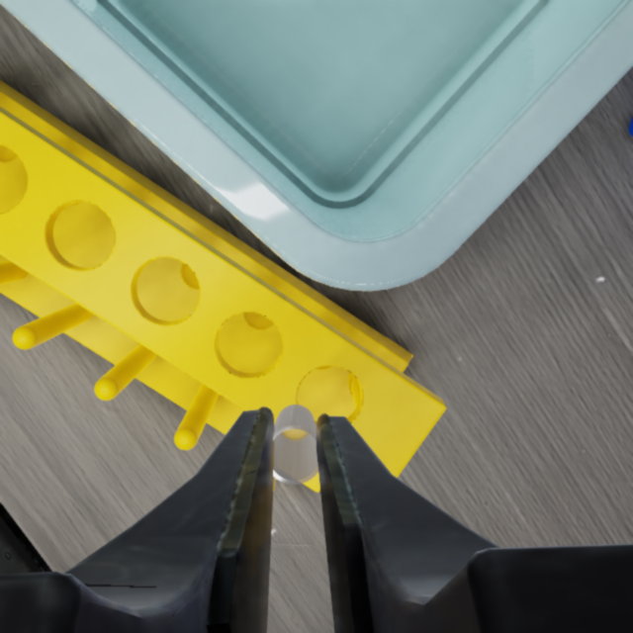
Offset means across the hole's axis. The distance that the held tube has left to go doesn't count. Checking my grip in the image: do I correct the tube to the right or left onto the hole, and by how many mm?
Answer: Right, 11.6 mm
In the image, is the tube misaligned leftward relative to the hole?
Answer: Yes
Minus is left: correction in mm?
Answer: 11.6 mm
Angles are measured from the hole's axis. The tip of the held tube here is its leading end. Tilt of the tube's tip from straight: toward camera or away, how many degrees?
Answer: Away, 12°
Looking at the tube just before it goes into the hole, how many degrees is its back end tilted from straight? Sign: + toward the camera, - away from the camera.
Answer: +12°
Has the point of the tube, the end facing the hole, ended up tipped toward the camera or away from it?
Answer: Away from it
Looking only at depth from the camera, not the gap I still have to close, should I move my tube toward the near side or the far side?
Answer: Toward the near side.
